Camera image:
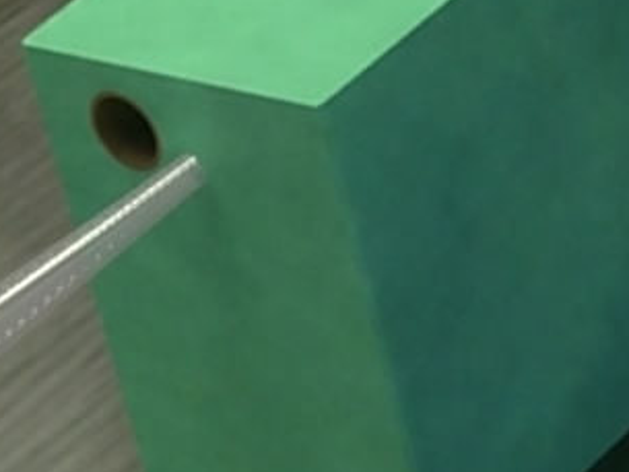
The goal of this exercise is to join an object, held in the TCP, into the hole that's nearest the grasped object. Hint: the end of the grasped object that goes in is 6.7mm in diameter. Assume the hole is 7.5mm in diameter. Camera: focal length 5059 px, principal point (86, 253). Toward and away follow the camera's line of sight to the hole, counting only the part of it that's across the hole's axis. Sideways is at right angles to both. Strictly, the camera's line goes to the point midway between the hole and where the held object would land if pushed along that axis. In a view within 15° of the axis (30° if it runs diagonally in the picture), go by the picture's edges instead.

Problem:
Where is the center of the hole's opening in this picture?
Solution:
(125, 131)
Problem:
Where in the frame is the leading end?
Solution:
(193, 168)
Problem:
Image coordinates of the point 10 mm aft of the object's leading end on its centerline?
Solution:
(117, 227)
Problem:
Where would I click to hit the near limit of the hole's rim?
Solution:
(144, 116)
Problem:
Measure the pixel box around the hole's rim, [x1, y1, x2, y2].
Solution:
[94, 96, 157, 166]
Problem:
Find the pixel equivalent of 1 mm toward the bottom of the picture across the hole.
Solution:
10.8
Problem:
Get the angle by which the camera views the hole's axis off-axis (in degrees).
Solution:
54°
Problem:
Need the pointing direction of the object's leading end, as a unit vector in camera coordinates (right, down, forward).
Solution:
[0.70, -0.54, 0.47]
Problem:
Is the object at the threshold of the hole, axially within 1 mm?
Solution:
Yes
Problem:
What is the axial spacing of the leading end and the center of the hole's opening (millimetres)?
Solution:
0.9 mm
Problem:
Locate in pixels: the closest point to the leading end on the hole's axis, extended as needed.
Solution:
(119, 136)
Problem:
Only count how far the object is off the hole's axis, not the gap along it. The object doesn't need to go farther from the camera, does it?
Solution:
Yes, it does.
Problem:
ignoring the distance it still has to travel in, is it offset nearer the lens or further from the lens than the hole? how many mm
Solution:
nearer the lens, 5.9 mm
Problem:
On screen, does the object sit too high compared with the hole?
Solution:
No
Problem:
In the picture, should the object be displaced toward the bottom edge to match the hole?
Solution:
No
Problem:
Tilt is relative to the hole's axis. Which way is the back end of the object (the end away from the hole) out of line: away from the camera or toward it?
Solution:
Away from the camera
